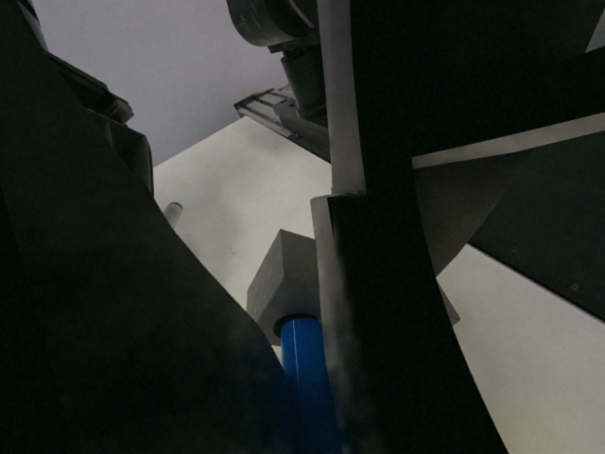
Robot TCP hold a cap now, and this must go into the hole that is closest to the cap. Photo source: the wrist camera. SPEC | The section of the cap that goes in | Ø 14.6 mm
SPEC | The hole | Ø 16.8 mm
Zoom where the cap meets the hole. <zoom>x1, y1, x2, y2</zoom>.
<zoom>180, 214, 420, 454</zoom>
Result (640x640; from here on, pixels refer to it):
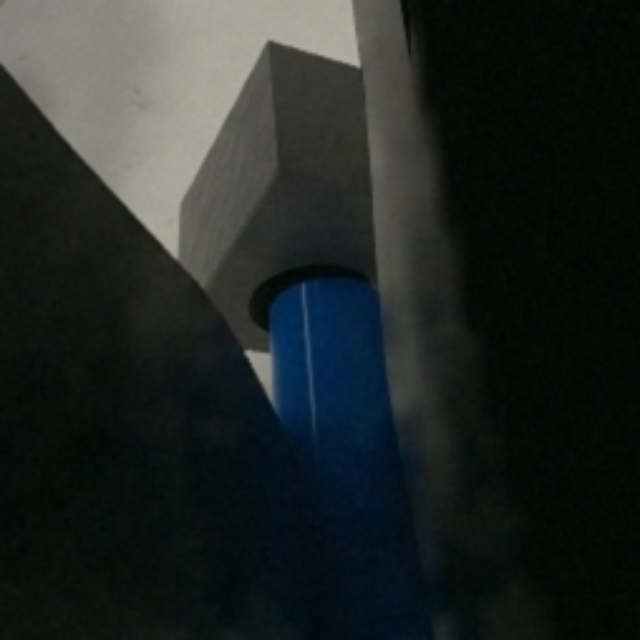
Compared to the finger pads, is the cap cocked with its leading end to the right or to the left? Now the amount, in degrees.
right, 1°
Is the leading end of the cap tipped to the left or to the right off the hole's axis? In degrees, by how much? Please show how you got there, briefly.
Leading end at (326, 306)
30 mm back along its center line: (350, 592)
If it were straight, that would be at (359, 585)
The difference has a component of 10.3 px to the left
At about 10.46 px/mm, that's 10.3 / 10.46 = 1.0 mm
Its back end leans asin(1.0 / 30) = 2° that way, so its leading end points to the right
So: right, 2°
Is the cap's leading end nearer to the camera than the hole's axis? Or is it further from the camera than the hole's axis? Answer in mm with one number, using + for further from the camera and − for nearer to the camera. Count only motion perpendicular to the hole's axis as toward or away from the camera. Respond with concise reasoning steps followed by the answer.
Leading end at (326, 306), hole at (313, 303)
Gap along the axis ≈ 2.4 mm
Pushed straight in, it lands at (323, 289)
Its miss has a component of 12.5 px nearer to the camera
Scale that way ≈ 4.47 px/mm
Offset = 12.5 / 4.47 = 2.8 mm
So: -2.8
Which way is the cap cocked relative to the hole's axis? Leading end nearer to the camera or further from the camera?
nearer
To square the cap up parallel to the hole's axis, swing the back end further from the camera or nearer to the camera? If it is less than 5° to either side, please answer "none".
none
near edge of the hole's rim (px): (308, 264)
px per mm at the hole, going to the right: 7.7
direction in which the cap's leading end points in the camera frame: [-0.08, -0.66, 0.74]
